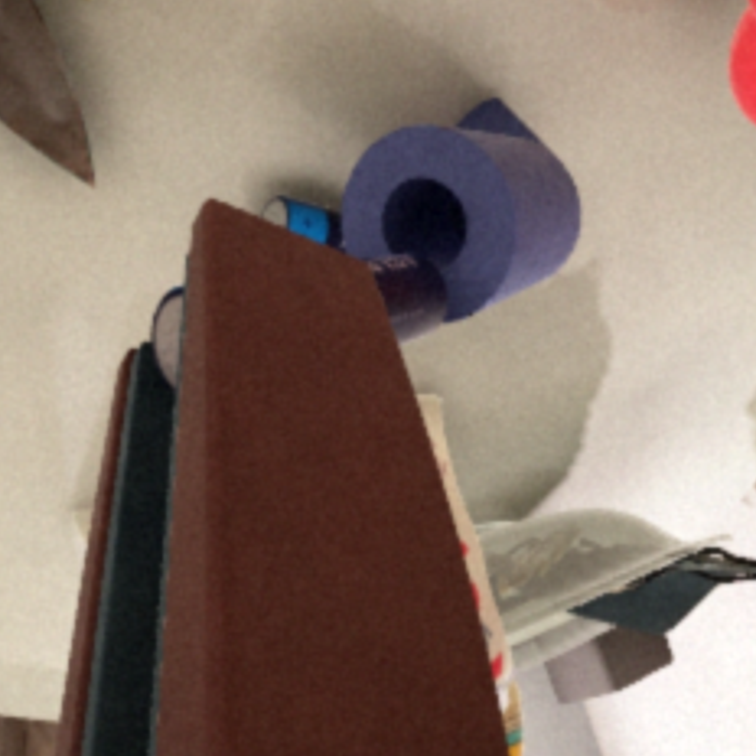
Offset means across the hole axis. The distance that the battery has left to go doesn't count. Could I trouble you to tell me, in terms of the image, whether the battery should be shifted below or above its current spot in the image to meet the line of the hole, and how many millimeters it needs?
Above, 10.9 mm
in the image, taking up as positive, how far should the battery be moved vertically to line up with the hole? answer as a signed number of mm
+10.9 mm
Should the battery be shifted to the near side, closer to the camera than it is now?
Yes
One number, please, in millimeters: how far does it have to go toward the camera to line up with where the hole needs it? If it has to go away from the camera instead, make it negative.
+1.8 mm
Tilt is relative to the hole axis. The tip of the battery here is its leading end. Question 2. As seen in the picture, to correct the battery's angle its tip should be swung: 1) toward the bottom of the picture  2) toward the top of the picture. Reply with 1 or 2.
2
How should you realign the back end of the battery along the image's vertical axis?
Tilt it down
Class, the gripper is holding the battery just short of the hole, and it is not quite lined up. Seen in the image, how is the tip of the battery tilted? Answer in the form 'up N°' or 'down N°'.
down 3°
